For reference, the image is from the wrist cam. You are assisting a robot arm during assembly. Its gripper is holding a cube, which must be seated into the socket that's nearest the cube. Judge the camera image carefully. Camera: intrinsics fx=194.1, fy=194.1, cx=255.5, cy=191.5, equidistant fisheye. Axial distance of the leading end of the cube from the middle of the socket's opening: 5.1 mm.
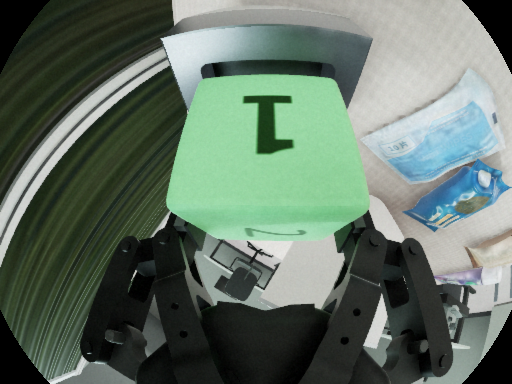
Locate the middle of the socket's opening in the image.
(269, 109)
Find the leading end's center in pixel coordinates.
(269, 118)
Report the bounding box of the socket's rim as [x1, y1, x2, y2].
[198, 64, 340, 145]
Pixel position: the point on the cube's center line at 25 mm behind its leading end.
(270, 150)
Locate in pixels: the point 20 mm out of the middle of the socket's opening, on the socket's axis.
(270, 132)
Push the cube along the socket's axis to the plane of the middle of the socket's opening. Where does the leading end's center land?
(269, 113)
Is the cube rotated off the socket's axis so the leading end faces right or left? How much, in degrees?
1° right
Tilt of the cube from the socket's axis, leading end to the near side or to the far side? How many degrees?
2° to the near side
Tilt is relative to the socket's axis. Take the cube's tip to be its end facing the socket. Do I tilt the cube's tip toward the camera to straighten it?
No.
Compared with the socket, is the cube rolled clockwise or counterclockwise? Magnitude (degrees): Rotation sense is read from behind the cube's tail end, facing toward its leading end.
1° counterclockwise
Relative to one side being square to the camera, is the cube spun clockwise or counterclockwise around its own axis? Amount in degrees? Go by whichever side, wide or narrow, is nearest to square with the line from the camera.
1° clockwise
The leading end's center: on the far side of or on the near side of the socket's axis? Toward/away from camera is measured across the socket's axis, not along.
Far side
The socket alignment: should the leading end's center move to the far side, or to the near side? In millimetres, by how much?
3.1 mm to the near side
